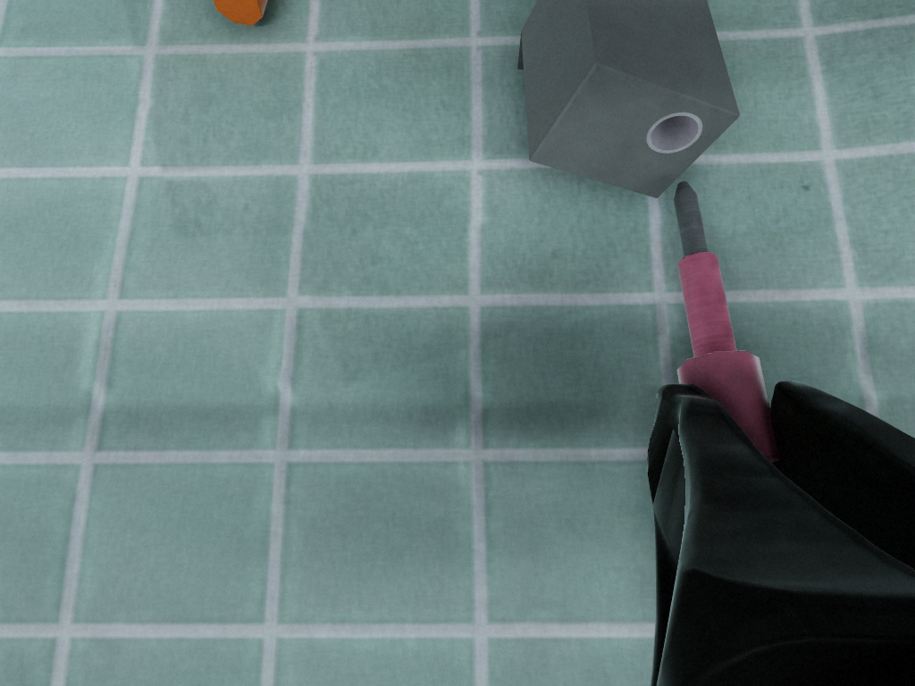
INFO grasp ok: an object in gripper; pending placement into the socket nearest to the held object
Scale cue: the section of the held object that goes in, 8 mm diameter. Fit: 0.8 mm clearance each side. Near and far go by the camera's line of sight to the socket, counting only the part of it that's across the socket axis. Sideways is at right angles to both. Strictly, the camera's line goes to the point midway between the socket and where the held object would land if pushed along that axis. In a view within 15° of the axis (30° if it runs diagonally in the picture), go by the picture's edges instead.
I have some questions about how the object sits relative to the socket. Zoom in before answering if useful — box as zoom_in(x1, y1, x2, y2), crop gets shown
zoom_in(570, 90, 850, 370)
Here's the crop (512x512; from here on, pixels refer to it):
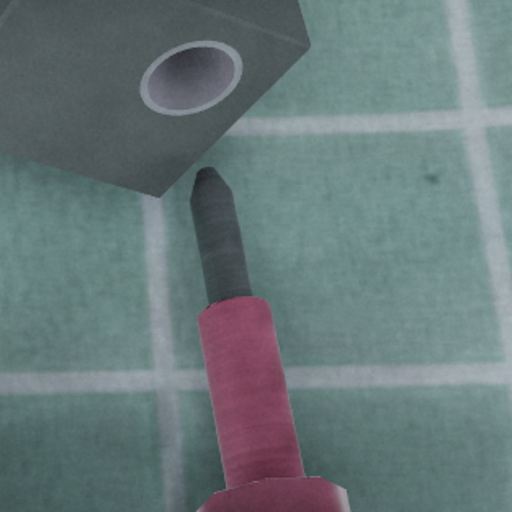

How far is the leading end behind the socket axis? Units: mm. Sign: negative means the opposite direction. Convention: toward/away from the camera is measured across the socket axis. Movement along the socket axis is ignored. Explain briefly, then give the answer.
Leading end at [205, 170], socket at [190, 79]
Gap along the axis ≈ 5.4 mm
Pushed straight in, it lands at [198, 136]
Its miss has a component of 57.1 px away from the viewer
Scale that way ≈ 5.72 px/mm
Offset = 57.1 / 5.72 = 10.0 mm
=> 10.0

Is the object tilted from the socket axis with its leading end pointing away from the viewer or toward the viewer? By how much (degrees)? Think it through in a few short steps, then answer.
If it were straight, the object would be seen about 51° from end-on
It's seen about 58° from end-on
Its rear end leans 58 - 51 = 7° away from the viewer, so its leading end points toward the viewer
=> 7° toward
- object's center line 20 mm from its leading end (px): [233, 317]
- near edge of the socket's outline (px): [184, 49]
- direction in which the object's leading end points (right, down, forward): [-0.03, -0.94, 0.35]
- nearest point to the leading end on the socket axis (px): [198, 114]
